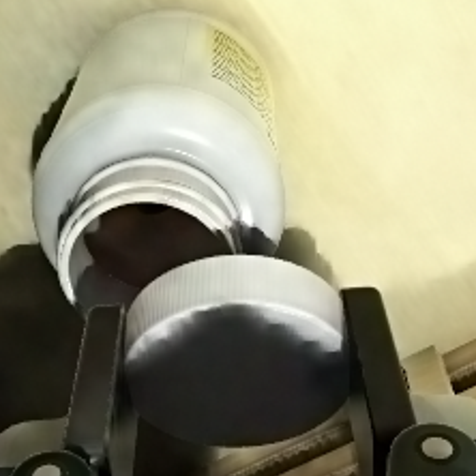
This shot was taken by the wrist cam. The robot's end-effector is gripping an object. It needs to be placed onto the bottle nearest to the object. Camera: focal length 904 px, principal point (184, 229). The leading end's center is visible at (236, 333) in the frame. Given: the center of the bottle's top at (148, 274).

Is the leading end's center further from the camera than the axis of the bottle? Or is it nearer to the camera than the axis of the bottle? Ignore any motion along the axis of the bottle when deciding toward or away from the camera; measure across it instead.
Further
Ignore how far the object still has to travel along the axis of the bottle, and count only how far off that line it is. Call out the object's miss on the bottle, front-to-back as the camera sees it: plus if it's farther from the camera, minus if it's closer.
+1.2 mm
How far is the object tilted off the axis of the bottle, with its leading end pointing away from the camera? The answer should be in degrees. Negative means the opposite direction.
-14.4
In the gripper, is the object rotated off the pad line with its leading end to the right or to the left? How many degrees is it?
Right, 0.2°
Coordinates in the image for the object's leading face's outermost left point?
(124, 330)
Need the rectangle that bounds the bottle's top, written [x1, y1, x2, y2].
[59, 194, 237, 347]
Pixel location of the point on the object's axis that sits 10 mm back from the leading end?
(238, 378)
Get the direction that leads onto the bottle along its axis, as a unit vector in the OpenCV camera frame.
[0.04, -0.47, 0.88]
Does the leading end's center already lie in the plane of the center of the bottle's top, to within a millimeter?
No
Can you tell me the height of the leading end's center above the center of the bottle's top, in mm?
16.4 mm
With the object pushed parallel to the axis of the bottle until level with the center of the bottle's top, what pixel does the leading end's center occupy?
(235, 286)
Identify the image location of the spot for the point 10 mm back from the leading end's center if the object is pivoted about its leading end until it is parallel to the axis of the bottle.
(236, 367)
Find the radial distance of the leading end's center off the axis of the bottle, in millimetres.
17.4 mm
